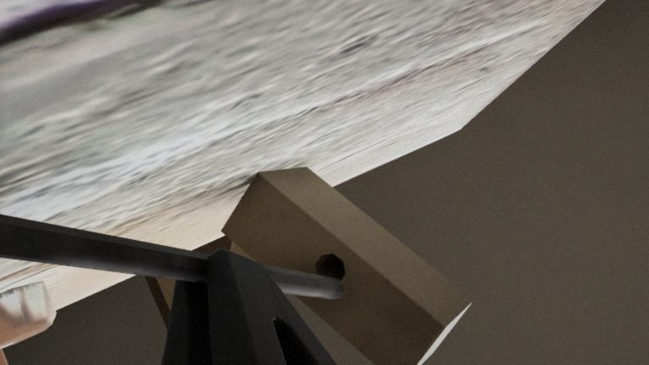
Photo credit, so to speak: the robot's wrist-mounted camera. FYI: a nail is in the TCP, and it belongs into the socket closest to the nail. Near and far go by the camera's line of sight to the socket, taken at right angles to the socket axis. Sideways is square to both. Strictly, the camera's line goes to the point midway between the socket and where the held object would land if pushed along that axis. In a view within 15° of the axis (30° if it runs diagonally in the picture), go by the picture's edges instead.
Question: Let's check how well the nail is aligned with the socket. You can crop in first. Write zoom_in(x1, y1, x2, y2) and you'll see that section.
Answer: zoom_in(230, 185, 410, 365)
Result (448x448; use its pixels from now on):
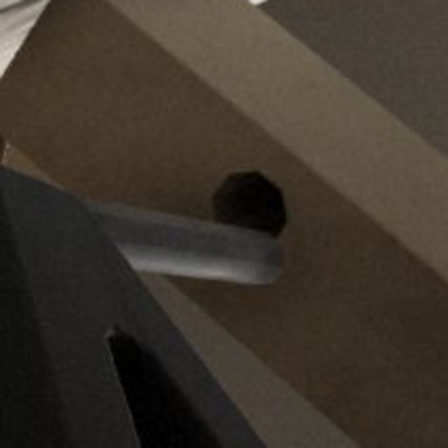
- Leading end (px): (262, 259)
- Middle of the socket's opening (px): (248, 210)
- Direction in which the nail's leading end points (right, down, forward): [0.41, 0.19, 0.89]
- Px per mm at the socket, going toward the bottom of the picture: 9.4
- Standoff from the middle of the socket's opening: 11.6 mm
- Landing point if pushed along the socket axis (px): (305, 237)
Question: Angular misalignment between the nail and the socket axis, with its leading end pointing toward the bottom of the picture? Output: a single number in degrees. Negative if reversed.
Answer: 14
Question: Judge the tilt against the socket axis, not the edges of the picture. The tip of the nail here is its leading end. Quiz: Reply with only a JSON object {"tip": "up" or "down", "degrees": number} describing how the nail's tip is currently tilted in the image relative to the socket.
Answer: {"tip": "down", "degrees": 14}
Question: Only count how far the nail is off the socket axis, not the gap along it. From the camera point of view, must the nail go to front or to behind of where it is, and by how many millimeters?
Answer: To behind, 4.6 mm
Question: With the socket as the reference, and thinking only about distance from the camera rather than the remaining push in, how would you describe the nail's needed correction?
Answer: Further from the camera
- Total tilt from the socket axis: 15 deg
